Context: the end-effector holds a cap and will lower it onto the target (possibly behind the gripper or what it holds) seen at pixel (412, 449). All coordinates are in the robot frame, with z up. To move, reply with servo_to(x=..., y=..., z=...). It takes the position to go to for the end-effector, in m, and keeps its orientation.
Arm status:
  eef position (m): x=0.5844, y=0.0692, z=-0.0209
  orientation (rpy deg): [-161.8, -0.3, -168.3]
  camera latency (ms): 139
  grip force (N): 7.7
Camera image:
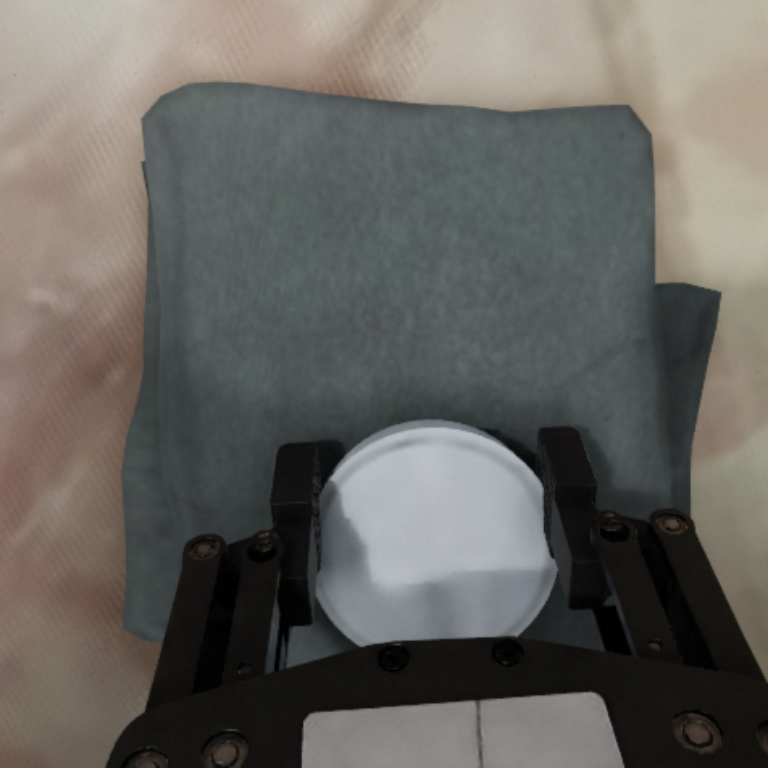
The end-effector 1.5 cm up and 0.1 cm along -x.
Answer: servo_to(x=0.5834, y=0.0692, z=-0.0059)
